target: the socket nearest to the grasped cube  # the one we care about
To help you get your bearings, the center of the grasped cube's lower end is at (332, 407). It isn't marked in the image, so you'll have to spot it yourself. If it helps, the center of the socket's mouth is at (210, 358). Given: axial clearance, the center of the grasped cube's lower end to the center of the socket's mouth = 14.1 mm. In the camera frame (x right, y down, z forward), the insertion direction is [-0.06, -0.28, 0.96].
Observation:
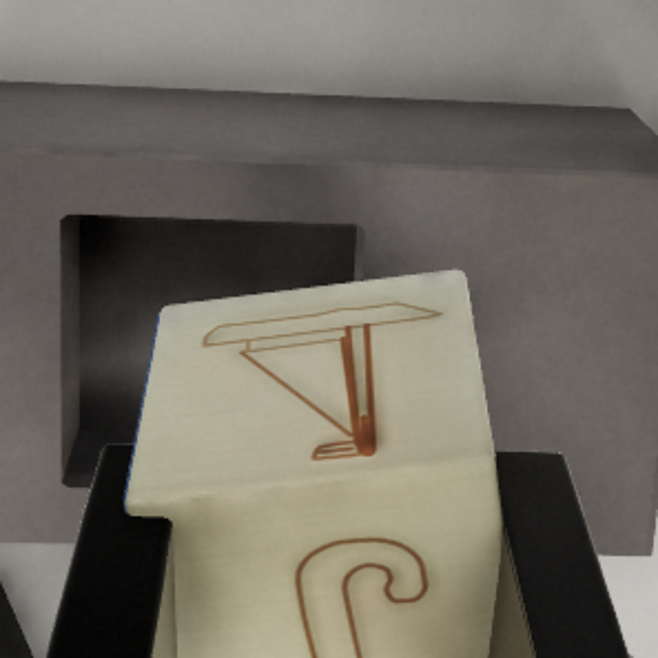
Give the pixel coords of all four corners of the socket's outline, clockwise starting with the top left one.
(60, 213), (365, 225), (349, 494), (61, 487)

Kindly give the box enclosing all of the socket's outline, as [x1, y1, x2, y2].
[60, 213, 365, 494]

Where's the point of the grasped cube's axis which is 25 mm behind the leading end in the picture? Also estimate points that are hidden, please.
(332, 581)

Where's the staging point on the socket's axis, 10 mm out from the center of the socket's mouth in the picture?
(205, 396)

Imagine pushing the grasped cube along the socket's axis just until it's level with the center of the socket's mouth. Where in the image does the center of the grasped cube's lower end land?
(328, 354)

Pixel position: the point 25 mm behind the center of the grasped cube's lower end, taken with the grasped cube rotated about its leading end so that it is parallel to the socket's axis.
(340, 529)

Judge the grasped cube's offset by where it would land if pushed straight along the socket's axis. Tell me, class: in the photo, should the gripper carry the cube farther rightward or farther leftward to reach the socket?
It should carry it farther leftward.

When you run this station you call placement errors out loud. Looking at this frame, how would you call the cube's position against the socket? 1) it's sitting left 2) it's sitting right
2

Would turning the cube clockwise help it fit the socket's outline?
Yes.

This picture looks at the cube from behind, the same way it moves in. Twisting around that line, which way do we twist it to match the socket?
Clockwise.

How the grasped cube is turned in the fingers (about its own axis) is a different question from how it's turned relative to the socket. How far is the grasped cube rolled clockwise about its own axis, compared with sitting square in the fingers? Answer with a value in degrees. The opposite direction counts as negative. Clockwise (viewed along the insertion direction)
-10

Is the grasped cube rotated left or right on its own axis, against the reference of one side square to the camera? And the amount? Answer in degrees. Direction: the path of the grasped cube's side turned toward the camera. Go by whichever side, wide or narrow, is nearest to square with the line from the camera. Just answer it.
left, 8 deg

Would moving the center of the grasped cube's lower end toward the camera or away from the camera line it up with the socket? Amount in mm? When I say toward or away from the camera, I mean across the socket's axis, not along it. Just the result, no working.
away, 1 mm

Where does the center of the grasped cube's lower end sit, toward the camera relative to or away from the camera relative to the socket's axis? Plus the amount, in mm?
toward, 1 mm

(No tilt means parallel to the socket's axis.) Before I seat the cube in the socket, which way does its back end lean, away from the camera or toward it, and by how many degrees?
Away from the camera, by 12 degrees.

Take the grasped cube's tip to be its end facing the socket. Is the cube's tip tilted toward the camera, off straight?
Yes.

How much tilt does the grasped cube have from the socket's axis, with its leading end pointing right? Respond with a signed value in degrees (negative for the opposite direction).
1
